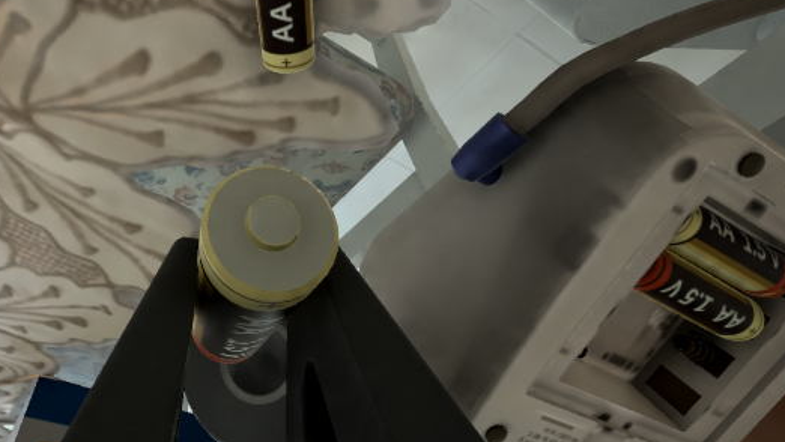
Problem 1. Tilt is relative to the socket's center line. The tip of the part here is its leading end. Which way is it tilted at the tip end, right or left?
left
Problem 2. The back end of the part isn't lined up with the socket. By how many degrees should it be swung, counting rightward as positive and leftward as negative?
-9°
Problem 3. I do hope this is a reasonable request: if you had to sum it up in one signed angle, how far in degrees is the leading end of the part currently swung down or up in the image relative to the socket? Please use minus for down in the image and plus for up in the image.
+4°
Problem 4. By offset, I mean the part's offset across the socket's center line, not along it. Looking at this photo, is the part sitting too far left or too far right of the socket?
It's sitting too far left.
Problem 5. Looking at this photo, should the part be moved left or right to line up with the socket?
It should be moved right.
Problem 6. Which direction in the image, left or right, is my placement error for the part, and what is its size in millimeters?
Left, 5 mm
